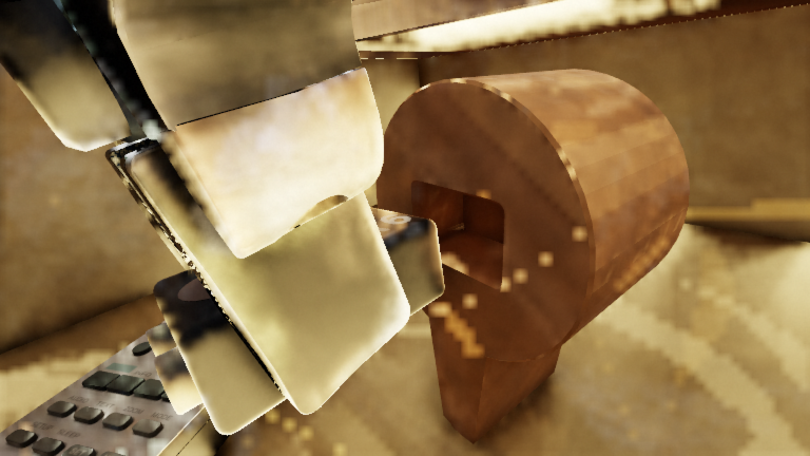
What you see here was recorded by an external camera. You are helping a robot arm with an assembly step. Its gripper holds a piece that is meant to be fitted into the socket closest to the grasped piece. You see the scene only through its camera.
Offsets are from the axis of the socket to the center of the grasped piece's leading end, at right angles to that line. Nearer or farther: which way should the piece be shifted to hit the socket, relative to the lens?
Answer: Nearer
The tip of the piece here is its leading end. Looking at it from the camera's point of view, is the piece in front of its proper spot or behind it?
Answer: behind
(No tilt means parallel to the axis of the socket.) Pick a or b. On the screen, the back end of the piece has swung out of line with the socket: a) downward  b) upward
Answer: a
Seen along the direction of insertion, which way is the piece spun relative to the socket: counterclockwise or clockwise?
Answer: It's spun counterclockwise.
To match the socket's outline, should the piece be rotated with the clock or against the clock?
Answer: with
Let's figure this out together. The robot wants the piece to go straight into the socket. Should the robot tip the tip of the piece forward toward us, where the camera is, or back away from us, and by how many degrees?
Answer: Forward toward us, 3.2 degrees.
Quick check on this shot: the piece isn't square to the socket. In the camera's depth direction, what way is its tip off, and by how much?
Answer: Away from the camera, 3.2°
